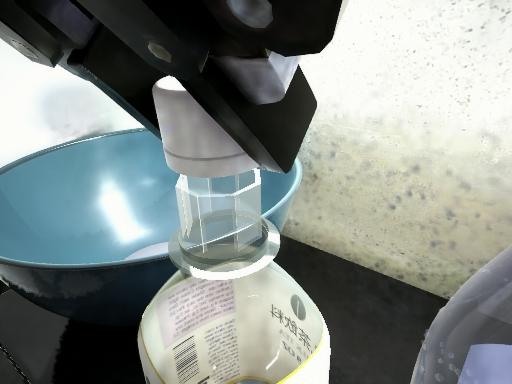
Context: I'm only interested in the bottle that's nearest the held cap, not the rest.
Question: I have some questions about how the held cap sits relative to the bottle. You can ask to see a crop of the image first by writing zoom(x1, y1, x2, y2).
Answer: zoom(160, 60, 320, 220)
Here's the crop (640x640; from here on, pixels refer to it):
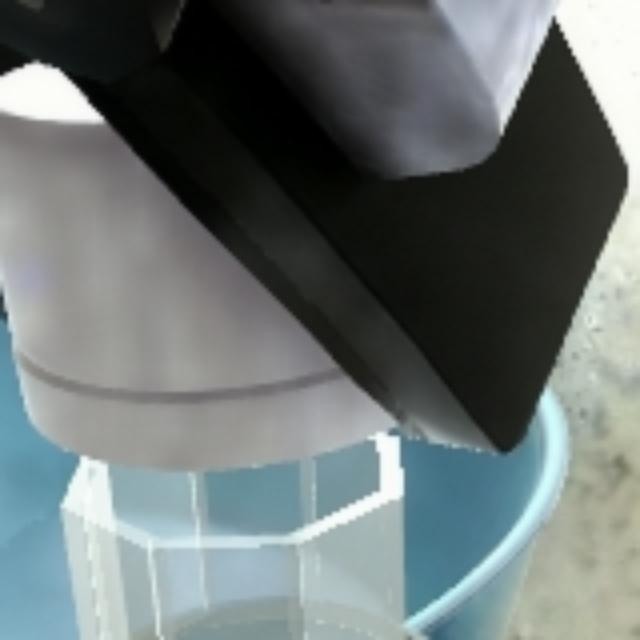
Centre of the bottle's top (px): (236, 470)
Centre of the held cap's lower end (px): (247, 370)
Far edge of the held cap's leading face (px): (239, 296)
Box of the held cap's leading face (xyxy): [26, 292, 464, 473]
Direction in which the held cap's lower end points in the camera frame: [0.08, 0.86, 0.50]
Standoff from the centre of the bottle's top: 7 mm
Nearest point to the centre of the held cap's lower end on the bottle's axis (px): (229, 380)
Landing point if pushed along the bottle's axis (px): (253, 460)
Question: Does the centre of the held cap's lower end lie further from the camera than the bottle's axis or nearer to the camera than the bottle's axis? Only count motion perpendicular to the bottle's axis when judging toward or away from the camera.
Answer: Further
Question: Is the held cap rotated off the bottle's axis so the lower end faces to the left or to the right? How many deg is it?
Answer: Right, 4°
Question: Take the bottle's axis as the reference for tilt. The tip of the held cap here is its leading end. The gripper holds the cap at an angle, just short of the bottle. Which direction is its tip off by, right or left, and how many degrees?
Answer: Right, 4 degrees
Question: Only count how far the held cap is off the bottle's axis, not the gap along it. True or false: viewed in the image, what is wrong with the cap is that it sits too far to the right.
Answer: True
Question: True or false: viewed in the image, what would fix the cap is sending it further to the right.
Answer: False
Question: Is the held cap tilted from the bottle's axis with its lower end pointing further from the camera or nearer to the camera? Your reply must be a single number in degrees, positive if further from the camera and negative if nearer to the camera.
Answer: 3
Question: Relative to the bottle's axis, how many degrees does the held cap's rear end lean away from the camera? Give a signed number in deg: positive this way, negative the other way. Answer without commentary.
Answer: -3
